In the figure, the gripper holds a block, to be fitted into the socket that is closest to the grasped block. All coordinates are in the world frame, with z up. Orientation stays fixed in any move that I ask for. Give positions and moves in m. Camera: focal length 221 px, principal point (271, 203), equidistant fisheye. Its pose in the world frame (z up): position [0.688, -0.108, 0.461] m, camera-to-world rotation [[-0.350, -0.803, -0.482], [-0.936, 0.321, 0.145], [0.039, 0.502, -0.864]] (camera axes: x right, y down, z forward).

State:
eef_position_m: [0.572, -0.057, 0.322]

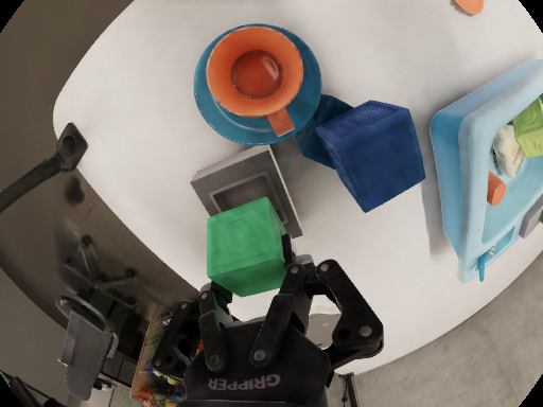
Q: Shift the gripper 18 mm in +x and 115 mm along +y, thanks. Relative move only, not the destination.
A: [0.018, 0.115, 0.000]
